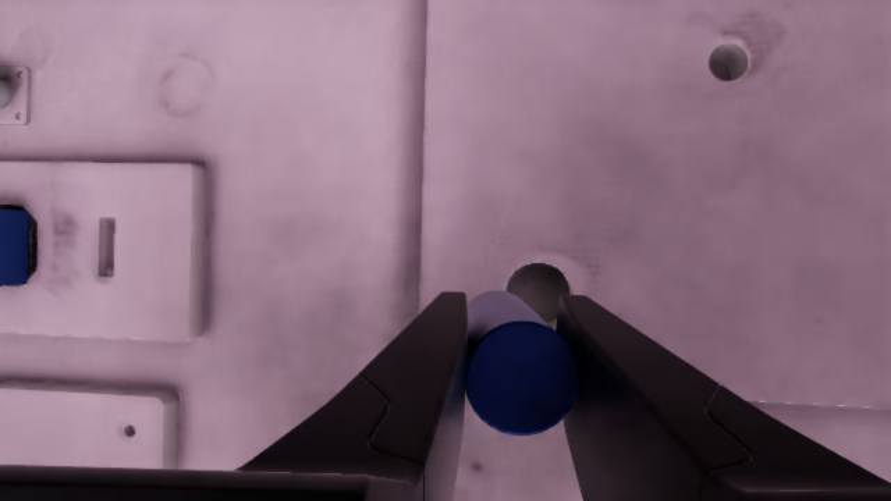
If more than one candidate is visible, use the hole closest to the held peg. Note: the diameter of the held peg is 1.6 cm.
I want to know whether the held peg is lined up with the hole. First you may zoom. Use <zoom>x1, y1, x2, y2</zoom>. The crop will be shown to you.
<zoom>340, 190, 600, 450</zoom>
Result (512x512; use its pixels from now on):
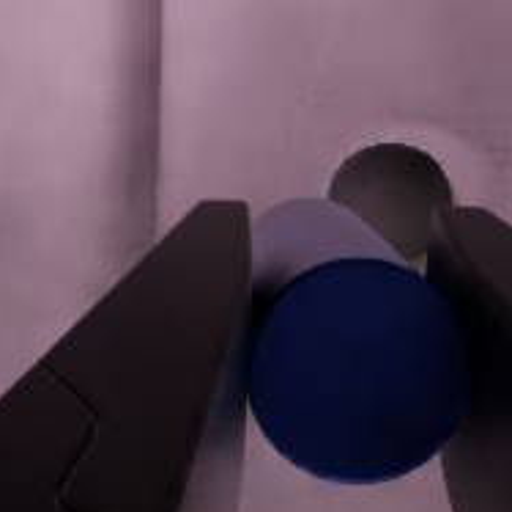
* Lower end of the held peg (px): (307, 271)
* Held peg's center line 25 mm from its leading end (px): (327, 311)

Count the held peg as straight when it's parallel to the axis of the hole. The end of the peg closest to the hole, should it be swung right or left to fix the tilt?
It should be swung right.

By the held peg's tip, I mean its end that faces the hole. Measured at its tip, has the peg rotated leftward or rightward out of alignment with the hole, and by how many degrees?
Leftward, 7°
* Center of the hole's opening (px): (390, 209)
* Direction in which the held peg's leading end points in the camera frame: [0.00, -0.03, 1.00]
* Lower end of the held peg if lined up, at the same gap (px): (394, 228)
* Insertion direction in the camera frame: [0.12, 0.00, 0.99]

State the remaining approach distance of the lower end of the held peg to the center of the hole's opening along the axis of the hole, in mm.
Hard to tell when looking along the axis: about 17 to 36 mm. A look from the side would settle it.

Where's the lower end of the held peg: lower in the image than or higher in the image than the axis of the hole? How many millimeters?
5 mm lower
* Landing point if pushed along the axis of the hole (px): (318, 245)
